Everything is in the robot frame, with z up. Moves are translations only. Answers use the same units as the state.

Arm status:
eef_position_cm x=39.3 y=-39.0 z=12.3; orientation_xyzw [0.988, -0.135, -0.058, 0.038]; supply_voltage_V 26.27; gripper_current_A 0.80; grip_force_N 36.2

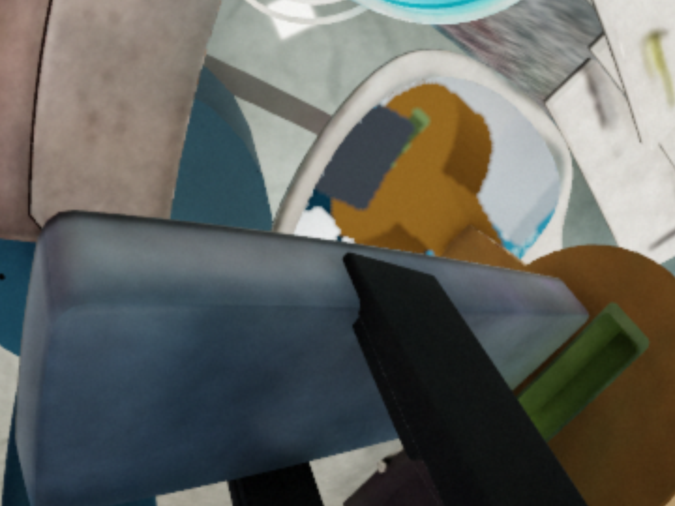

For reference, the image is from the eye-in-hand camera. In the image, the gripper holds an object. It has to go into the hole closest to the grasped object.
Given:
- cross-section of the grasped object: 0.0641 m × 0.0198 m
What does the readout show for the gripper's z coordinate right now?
12.3 cm
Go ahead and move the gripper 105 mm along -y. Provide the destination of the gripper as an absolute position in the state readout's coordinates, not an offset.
x=39.3 y=-49.5 z=12.3
